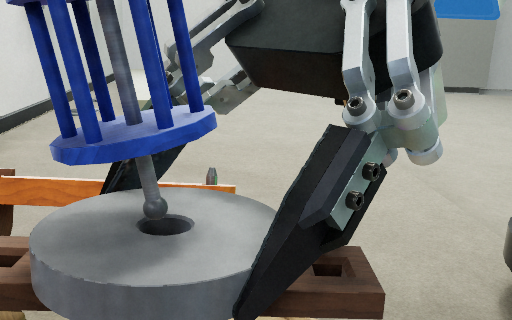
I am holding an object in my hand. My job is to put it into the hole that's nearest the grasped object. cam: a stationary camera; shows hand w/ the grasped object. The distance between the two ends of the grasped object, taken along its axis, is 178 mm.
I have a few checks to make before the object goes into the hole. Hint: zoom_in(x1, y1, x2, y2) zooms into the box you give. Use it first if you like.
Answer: zoom_in(100, 120, 240, 260)
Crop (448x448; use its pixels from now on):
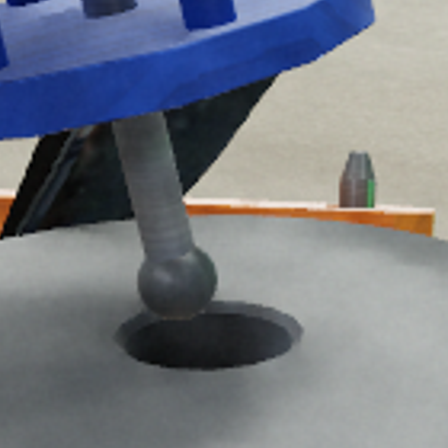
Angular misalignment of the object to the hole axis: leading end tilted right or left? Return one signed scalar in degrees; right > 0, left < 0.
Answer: 12
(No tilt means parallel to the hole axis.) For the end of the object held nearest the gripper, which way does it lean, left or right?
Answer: left
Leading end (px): (186, 316)
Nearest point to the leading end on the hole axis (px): (209, 324)
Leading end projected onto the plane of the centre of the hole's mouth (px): (186, 325)
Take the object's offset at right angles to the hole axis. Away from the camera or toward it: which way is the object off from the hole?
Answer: away
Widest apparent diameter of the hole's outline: 176 px
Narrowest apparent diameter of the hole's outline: 65 px
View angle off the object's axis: 70°
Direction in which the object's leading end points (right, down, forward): [0.17, 0.95, 0.28]
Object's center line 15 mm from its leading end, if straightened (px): (184, 174)
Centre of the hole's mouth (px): (209, 334)
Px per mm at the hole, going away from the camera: 3.7
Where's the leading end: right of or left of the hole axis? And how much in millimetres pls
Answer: 2.3 mm left
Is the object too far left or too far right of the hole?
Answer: left
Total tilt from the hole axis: 12°
